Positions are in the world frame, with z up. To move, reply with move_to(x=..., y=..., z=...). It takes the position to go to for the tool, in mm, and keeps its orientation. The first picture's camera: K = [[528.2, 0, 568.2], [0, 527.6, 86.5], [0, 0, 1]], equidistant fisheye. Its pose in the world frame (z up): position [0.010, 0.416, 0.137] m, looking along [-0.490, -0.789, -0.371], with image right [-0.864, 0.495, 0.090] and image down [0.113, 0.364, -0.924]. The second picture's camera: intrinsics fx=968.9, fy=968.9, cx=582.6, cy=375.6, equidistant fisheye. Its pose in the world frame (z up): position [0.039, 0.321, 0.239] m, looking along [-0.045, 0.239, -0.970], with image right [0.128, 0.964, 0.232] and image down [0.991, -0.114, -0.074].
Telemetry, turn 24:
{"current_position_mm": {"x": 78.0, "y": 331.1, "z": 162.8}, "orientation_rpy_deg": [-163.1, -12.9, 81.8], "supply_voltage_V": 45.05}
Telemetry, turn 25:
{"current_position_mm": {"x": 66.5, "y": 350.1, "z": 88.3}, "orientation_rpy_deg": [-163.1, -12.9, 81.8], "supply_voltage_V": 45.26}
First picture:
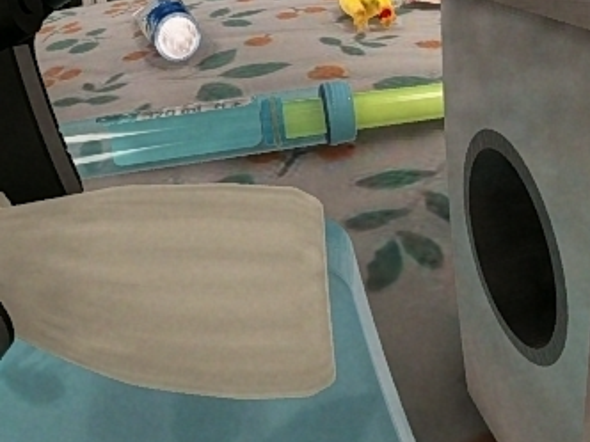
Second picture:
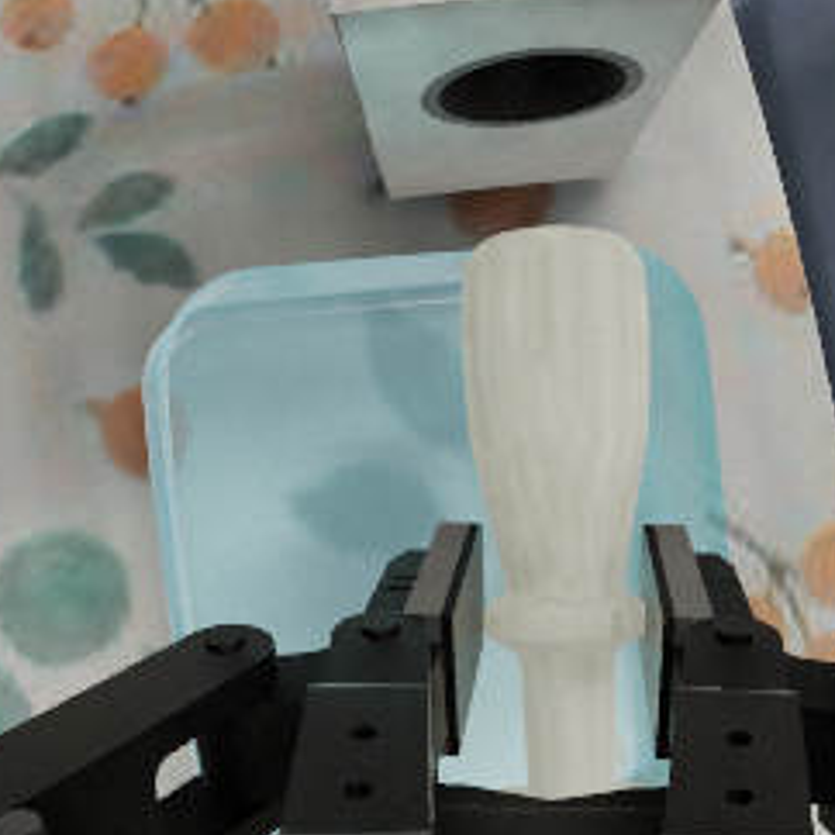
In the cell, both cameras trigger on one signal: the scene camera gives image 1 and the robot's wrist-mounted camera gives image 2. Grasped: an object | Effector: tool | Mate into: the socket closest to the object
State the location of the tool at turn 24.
{"x": 78.0, "y": 331.1, "z": 162.8}
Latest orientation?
[-163.1, -12.9, 81.8]
